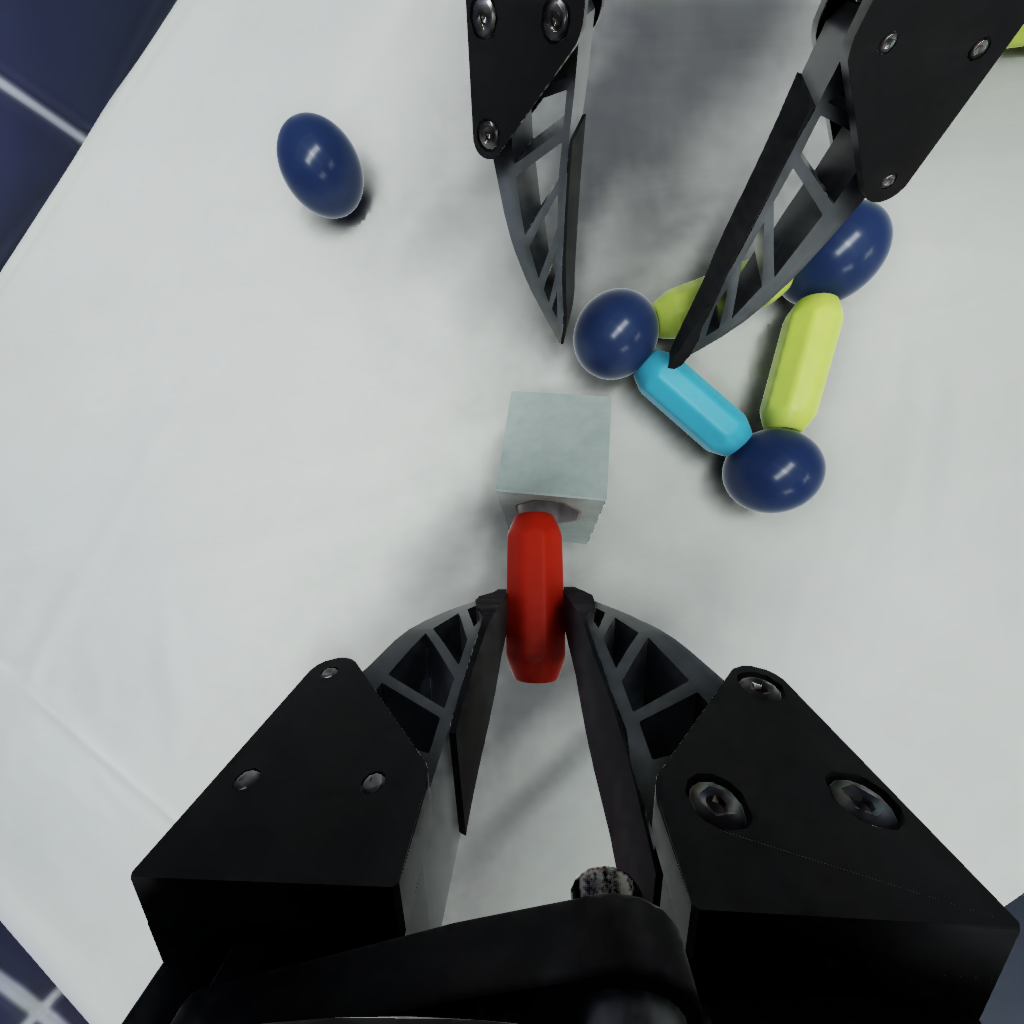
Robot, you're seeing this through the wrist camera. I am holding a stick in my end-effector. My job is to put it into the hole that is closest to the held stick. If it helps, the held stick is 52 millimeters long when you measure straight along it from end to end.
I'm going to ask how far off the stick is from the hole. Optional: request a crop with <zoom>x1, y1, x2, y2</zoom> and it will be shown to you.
<zoom>390, 460, 660, 730</zoom>
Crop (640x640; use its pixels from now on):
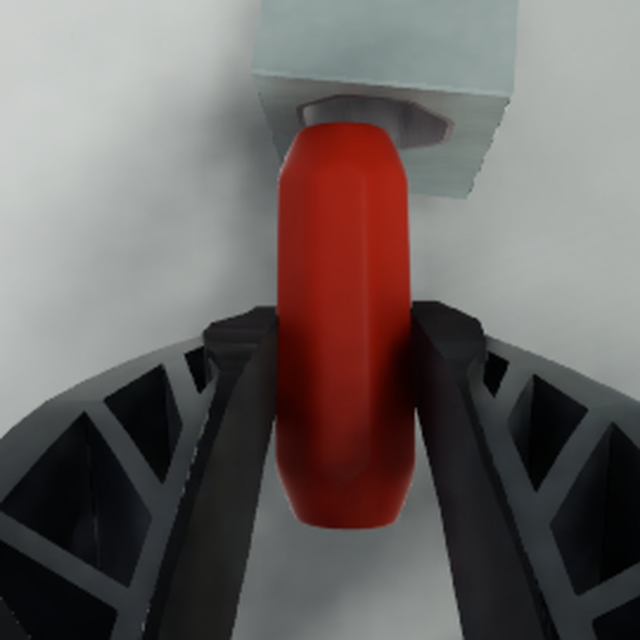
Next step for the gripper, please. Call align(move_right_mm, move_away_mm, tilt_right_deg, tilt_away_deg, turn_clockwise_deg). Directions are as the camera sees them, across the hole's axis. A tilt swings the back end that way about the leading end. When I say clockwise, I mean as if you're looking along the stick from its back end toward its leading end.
align(4.5, 0.1, -7, -5, 0)
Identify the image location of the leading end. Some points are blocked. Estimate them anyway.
(342, 132)
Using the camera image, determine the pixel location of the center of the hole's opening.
(374, 124)
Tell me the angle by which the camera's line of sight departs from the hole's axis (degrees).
70°
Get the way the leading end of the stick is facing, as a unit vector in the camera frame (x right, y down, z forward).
[0.01, -0.97, 0.26]
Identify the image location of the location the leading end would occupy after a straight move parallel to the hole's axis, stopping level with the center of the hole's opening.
(343, 121)
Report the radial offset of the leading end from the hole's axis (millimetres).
4.5 mm
